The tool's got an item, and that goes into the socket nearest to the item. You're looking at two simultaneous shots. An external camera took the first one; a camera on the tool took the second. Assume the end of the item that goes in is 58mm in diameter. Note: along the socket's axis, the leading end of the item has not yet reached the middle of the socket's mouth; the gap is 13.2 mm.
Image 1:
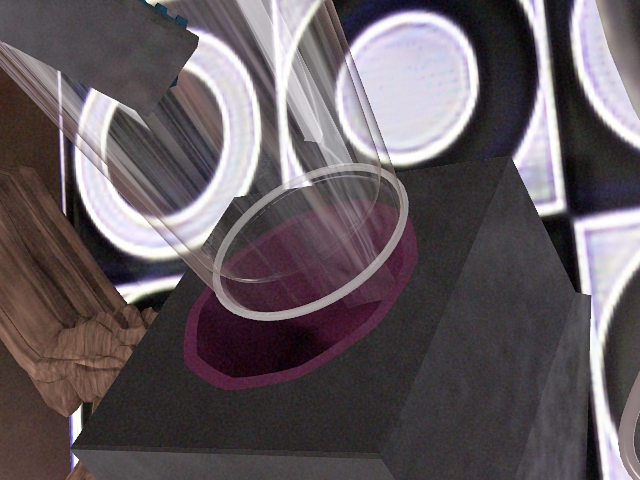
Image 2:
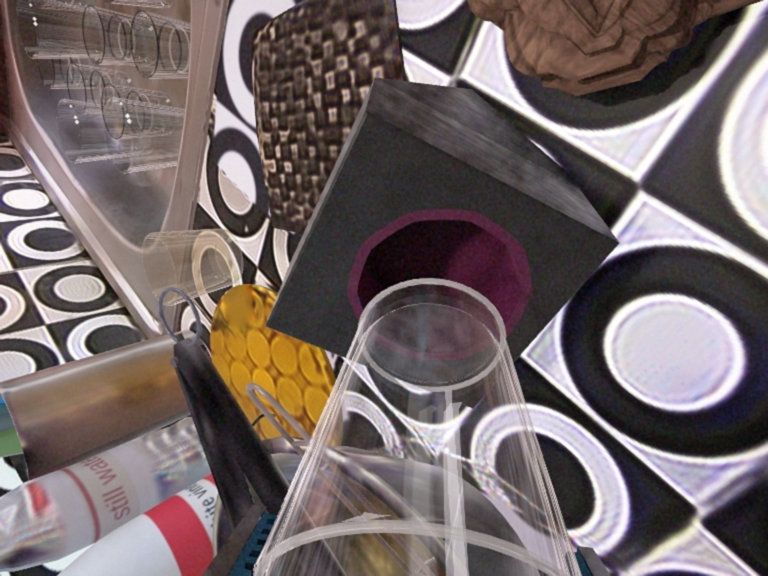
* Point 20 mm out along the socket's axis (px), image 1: x=258, y=230
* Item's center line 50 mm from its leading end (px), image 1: x=209, y=77

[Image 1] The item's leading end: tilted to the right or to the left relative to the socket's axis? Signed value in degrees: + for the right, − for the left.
0

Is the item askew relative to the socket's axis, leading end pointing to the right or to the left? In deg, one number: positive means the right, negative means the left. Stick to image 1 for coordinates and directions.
0
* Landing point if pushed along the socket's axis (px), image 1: x=334, y=279
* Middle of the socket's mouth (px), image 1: x=296, y=288
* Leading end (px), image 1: x=309, y=240
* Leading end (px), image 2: x=430, y=337

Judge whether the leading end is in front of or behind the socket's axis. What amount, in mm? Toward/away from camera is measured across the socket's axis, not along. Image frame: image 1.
In front, 6 mm

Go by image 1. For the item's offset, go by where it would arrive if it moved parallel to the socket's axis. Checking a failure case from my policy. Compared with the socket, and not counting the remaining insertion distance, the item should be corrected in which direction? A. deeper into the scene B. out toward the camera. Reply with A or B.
A
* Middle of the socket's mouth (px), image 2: x=438, y=292

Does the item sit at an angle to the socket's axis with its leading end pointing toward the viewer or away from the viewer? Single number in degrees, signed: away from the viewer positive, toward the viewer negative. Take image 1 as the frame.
4

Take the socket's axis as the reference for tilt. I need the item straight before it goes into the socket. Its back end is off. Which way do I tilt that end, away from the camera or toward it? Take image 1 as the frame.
Away from the camera.
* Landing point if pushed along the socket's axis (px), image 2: x=429, y=315
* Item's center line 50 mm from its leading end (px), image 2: x=424, y=459

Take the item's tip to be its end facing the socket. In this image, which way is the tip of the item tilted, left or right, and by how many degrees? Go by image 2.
Right, 4 degrees

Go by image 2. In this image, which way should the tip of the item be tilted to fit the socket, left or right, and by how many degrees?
Left, 4 degrees

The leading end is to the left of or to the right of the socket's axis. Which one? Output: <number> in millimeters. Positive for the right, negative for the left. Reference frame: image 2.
-4

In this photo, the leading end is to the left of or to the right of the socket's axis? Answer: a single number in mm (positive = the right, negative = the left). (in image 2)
-4
